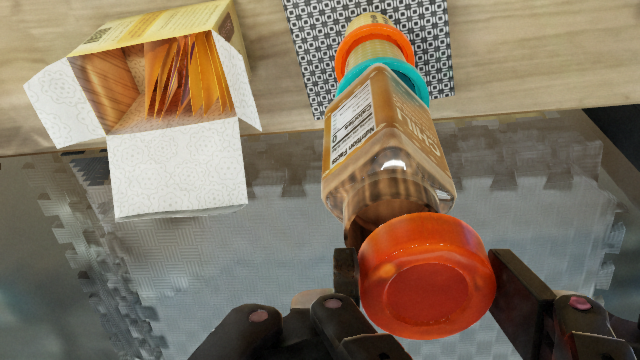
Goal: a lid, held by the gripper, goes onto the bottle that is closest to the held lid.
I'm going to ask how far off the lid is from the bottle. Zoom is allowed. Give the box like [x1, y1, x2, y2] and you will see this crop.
[290, 120, 530, 360]
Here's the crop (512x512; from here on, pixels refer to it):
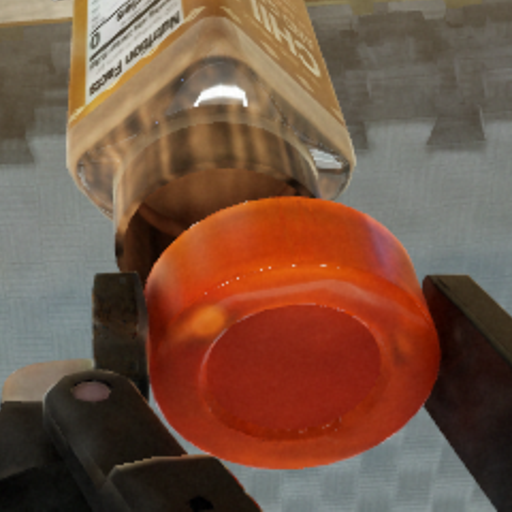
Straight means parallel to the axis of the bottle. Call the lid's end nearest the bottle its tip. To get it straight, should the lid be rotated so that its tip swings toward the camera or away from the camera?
Toward the camera
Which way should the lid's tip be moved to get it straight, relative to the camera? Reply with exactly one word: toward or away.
toward
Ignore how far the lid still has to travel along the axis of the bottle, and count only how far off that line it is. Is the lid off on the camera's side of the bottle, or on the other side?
the other side
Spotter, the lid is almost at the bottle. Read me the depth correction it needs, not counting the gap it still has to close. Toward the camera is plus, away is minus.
+2.6 mm
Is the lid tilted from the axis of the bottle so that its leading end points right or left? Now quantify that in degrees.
1.5 degrees left
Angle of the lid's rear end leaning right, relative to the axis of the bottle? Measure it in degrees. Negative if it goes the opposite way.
+1.5
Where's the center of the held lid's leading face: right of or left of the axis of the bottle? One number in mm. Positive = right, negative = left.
+7.6
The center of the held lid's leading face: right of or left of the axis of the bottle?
Right
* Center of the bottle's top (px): (221, 248)
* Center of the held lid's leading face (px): (277, 306)
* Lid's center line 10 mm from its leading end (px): (288, 350)
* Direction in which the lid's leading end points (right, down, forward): [0.01, -0.54, 0.84]
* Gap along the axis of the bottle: 12.9 mm
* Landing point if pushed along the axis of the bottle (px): (267, 253)
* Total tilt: 2.3 degrees
